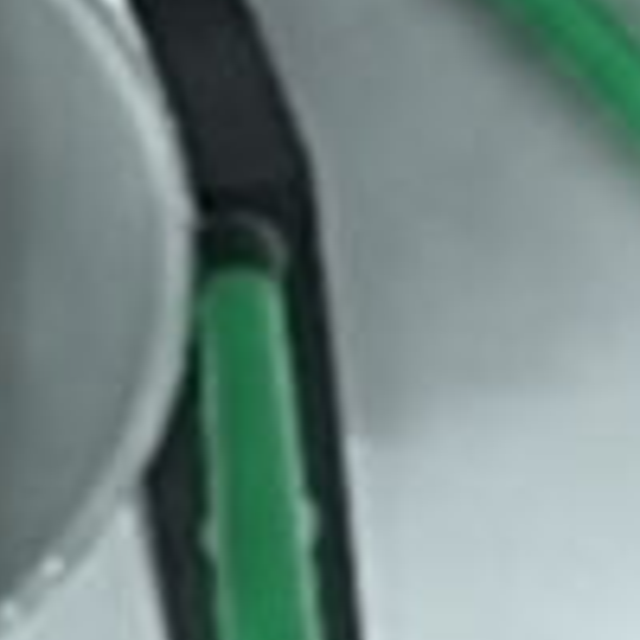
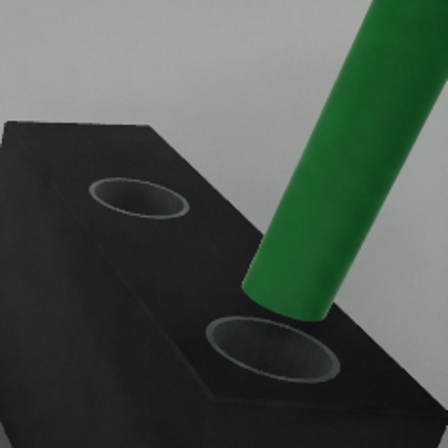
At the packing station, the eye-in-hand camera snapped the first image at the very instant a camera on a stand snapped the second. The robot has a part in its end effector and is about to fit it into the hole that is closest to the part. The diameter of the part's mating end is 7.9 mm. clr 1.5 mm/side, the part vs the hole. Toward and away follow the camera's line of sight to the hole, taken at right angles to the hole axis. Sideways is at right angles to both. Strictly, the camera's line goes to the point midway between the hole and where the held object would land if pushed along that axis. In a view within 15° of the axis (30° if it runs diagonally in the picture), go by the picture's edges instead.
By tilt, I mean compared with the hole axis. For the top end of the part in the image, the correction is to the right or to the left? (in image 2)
left
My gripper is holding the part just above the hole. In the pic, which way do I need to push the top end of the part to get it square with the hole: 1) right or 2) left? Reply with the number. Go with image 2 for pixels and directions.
2
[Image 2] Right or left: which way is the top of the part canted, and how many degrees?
Right, 6 degrees
